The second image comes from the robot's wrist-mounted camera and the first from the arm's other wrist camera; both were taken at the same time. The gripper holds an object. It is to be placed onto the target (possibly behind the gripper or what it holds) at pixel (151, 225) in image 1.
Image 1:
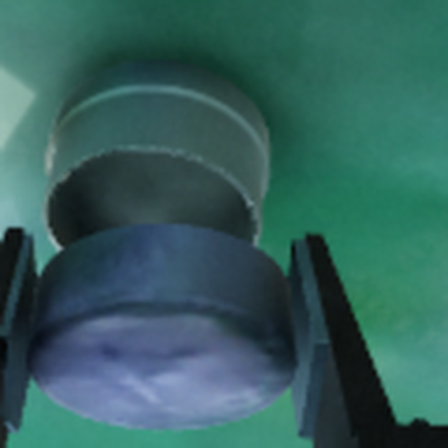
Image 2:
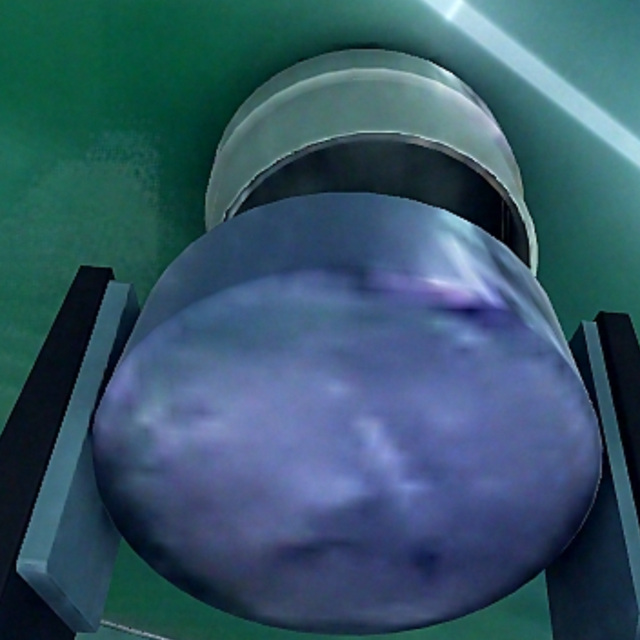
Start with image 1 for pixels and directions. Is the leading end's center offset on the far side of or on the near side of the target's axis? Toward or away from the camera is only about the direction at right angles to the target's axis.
Near side

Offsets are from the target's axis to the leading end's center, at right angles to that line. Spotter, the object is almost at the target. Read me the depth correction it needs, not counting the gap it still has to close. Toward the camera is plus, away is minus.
-1.1 mm

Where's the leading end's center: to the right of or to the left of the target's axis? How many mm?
Right, 4.9 mm

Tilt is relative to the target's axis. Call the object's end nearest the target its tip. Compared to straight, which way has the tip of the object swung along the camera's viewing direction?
Toward the camera

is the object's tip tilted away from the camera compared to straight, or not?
no

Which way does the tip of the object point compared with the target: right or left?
Left

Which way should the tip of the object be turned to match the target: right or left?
Right
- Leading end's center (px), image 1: [162, 302]
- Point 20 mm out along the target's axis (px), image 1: [144, 285]
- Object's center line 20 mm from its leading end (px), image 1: [161, 375]
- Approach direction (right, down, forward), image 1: [0.09, -0.77, 0.63]
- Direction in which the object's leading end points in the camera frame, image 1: [0.03, -0.81, 0.58]
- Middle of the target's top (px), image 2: [371, 280]
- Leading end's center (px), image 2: [348, 385]
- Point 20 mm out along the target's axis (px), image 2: [380, 357]
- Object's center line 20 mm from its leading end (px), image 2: [346, 493]
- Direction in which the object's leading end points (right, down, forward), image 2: [0.01, -0.54, 0.84]
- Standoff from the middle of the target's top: 25.4 mm
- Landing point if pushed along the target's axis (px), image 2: [342, 283]
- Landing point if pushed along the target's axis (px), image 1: [170, 224]

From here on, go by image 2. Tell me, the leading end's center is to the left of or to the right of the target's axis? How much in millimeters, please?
Left, 5.1 mm
